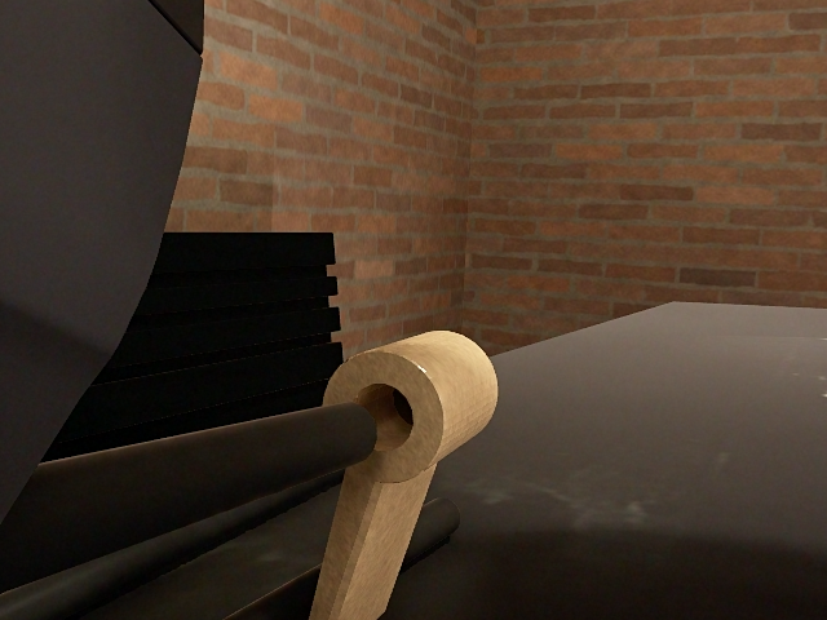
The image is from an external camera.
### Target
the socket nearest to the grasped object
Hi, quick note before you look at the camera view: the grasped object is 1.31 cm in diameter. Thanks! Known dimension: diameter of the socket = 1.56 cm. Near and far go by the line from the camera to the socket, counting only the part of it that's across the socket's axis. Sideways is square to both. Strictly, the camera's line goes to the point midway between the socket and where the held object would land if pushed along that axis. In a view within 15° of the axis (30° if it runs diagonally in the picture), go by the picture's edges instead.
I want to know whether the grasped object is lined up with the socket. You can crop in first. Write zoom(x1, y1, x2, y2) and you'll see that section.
zoom(210, 300, 450, 540)
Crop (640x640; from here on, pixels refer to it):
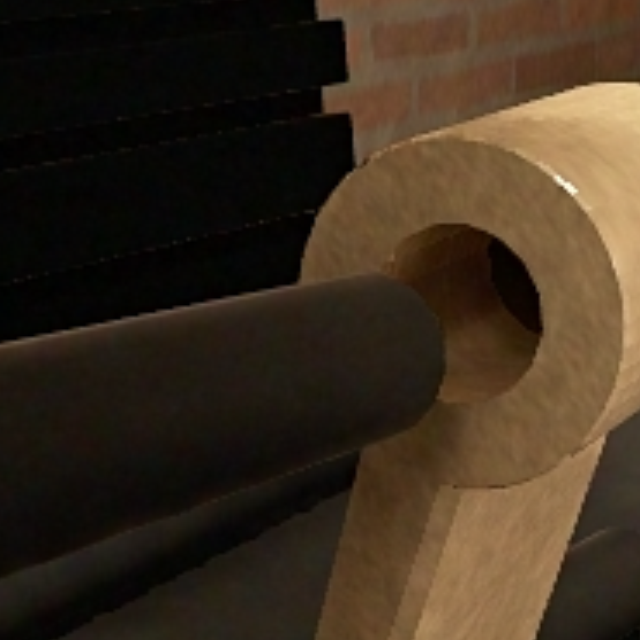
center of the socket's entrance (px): [456, 313]
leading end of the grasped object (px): [379, 352]
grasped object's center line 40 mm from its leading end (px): [112, 427]
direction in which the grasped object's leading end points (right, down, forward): [0.36, 0.01, 0.93]
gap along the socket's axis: 14.6 mm
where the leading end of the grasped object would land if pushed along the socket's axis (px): [453, 316]
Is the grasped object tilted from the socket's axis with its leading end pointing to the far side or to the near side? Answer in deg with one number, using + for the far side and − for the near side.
3
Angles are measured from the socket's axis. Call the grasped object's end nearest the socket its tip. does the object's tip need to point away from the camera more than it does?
no
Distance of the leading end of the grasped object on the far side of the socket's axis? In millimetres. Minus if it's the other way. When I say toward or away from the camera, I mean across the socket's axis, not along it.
0.3
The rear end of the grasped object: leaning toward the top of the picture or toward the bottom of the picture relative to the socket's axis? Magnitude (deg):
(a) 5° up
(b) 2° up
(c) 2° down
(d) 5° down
a
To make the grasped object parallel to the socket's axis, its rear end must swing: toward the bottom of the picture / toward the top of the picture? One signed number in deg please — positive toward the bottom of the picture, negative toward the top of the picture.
5
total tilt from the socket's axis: 6°
